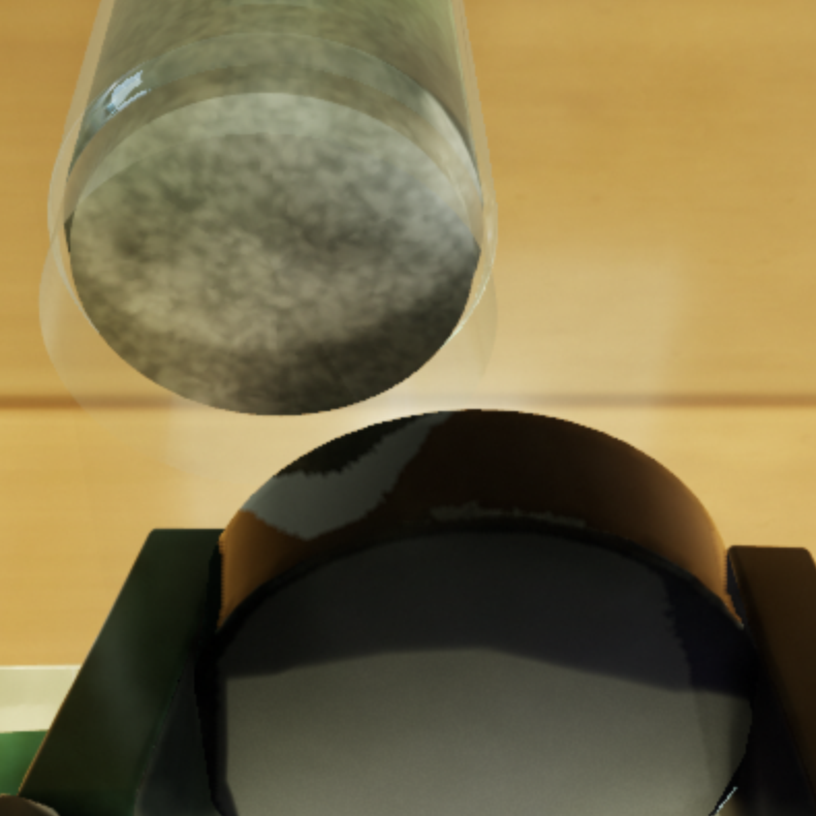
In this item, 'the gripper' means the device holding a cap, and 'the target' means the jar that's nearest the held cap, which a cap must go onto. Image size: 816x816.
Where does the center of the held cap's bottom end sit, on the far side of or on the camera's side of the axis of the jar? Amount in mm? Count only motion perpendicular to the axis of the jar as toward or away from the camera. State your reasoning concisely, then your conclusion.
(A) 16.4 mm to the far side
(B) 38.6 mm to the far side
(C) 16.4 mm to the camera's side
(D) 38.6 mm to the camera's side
Leading end at [467, 619], jar at [274, 270]
Gap along the axis ≈ 27.6 mm
Pushed straight on, it lands at [445, 397]
Its miss has a component of 131.5 px away from the camera
Scale that way ≈ 8.0 px/mm
Offset = 131.5 / 8.0 = 16.4 mm
=> A
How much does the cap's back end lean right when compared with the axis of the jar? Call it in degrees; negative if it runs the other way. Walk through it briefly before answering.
Leading end at [467, 619]
10 mm back along its center line: [473, 712]
If it were straight, that would be at [477, 721]
The difference has a component of 4.4 px left
At about 12.72 px/mm, that's 4.4 / 12.72 = 0.3 mm
Its back end leans asin(0.3 / 10) = 2° that way, so its leading end points right
=> -2
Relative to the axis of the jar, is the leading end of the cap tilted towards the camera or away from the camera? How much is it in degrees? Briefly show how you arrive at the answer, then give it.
Leading end at [467, 619]
10 mm back along its center line: [473, 712]
If it were straight, that would be at [477, 721]
The difference has a component of 8.7 px towards the camera
At about 7.31 px/mm, that's 8.7 / 7.31 = 1.2 mm
Its back end leans asin(1.2 / 10) = 7° that way, so its leading end points away from the camera
=> 7° away
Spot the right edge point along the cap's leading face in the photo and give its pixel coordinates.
[730, 614]
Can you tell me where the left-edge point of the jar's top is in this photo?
[70, 276]
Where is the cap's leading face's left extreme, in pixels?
[202, 623]
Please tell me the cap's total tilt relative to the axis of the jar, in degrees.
7
